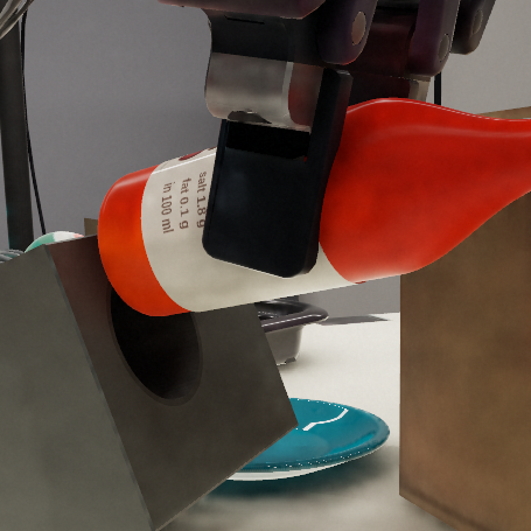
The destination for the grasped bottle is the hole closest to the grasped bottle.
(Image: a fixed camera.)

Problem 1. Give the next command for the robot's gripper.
Swing the grasped bottle's tail end 8° up in the image and 6° away from the camera, pivoting on its leading end. Move the grasped bottle 19.4 mm down in the image and 3.4 mm away from the camera. Then slide it straight in.
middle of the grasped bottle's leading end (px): (138, 248)
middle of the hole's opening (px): (157, 329)
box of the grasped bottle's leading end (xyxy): [92, 180, 179, 314]
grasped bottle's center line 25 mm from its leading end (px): (228, 226)
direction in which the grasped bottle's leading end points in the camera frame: [-0.79, 0.11, 0.61]
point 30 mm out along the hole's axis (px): (264, 289)
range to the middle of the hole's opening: 22.2 cm
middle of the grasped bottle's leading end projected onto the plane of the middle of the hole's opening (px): (119, 256)
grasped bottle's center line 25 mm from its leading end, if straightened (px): (228, 208)
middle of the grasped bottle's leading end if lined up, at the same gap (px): (176, 322)
